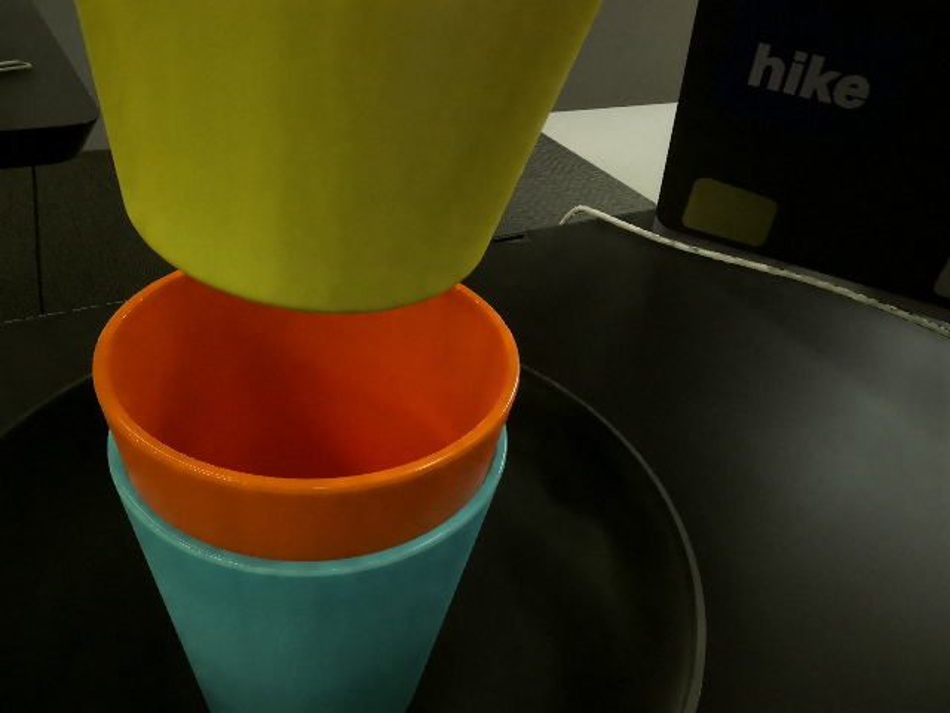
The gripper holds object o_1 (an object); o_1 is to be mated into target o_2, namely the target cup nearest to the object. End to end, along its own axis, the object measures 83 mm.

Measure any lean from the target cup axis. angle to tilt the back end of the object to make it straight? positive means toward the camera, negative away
-6°
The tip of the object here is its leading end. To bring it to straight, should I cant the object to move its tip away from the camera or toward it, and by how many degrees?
Tip toward the camera, 6°
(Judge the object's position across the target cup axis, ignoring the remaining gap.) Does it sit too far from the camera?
No.
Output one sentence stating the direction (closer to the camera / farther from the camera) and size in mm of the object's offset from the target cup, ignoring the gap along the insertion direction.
The object is 10.0 mm closer to the camera.
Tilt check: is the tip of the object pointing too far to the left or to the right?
left
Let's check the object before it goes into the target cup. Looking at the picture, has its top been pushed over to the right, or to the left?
Right
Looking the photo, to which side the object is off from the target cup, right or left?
Left
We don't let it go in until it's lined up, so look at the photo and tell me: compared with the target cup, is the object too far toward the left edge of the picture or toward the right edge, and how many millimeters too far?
Toward the left edge, 0.7 mm
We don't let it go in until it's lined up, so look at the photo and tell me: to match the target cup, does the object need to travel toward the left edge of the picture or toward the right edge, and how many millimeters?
Toward the right edge, 0.7 mm
